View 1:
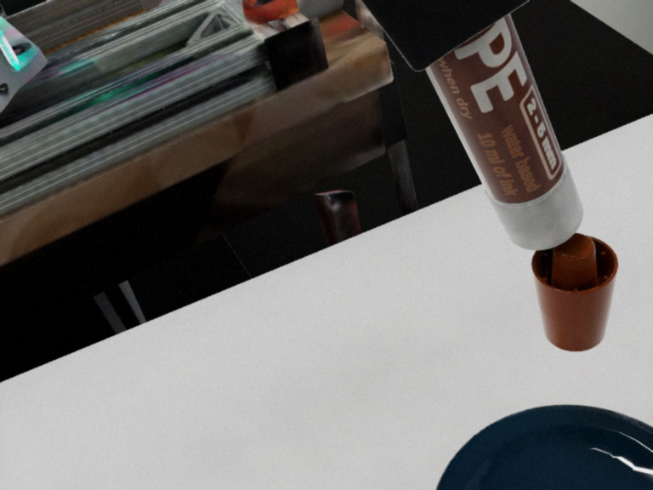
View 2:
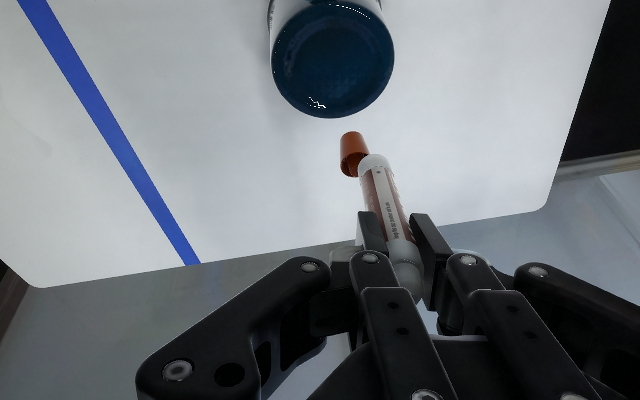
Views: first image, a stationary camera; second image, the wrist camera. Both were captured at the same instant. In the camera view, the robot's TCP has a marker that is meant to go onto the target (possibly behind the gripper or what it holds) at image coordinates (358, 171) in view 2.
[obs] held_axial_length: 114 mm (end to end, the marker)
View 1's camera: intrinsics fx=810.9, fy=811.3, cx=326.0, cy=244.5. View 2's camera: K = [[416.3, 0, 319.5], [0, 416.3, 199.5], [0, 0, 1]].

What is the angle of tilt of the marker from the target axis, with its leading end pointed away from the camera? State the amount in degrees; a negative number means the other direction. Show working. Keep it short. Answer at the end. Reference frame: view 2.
If it were straight, the marker would be seen about 41° from end-on
It's seen about 25° from end-on
Its tail end leans 41 - 25 = 16° nearer to the camera, so its leading end points further from the camera
=> 16

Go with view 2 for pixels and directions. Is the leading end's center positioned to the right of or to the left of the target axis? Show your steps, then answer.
Leading end at (373,168), target at (358,171)
Gap along the axis ≈ 2.4 mm
Pushed straight on, it lands at (373,165)
Its miss has a component of 16.1 px to the right
Scale that way ≈ 1.82 px/mm
Offset = 16.1 / 1.82 = 8.8 mm
=> right

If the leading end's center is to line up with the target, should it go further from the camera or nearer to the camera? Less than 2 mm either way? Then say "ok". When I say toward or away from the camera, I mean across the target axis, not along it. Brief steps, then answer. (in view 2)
View 2: leading end at (373,168), target at (358,171)
View 1: leading end at (543,218), target at (574,244)
Let g be the gap along the axis, d the offset away from view 2's camera, and s the offset to the right in view 2
s ≈ 8.8 mm
In view 2 it looks 0.2 mm out along the axis: 0.66 g + 0.75 d - 0.02 s = 0.2
In view 1 it looks -6.6 mm across the axis (right is positive): 0.8 d - 0.61 s = -6.6
Solving: g = 2.3 mm, d = -1.5 mm
=> ok

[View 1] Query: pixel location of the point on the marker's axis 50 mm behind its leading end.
(473,57)

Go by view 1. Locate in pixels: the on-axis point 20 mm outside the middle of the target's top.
(573,174)

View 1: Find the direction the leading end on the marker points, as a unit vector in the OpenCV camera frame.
[0.44, 0.57, 0.70]

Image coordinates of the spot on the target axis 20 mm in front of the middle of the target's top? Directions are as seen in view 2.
(363,196)

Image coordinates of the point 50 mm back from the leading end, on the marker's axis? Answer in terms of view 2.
(386,215)

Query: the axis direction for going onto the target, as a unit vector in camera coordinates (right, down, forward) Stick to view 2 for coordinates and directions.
[-0.07, -0.69, 0.72]

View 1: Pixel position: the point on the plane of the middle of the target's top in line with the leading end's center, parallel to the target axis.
(543,226)

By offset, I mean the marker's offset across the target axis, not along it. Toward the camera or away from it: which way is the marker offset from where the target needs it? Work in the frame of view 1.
Away

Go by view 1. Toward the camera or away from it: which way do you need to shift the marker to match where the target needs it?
Toward
